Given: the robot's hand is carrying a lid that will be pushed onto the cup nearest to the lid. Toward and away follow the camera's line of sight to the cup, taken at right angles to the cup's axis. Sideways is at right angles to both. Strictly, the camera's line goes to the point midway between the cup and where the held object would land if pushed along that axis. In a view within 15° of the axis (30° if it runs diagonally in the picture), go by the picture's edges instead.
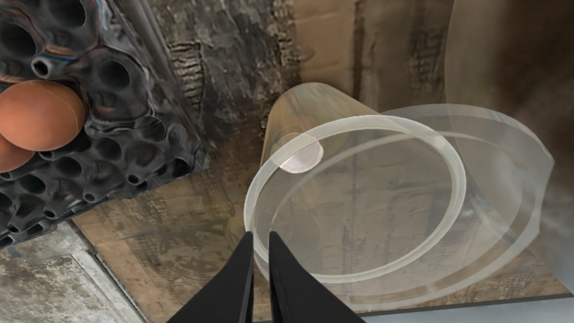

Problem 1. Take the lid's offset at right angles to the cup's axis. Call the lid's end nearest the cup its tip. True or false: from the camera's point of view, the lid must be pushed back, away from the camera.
True
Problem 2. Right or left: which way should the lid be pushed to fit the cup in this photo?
It should be pushed to the left.
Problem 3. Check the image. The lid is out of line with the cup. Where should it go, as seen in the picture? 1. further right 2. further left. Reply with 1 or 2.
2
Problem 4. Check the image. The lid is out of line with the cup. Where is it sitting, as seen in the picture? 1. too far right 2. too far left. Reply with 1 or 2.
1
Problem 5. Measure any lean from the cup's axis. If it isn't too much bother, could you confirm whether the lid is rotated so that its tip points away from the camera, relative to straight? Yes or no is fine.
No
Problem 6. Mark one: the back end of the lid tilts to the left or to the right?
left
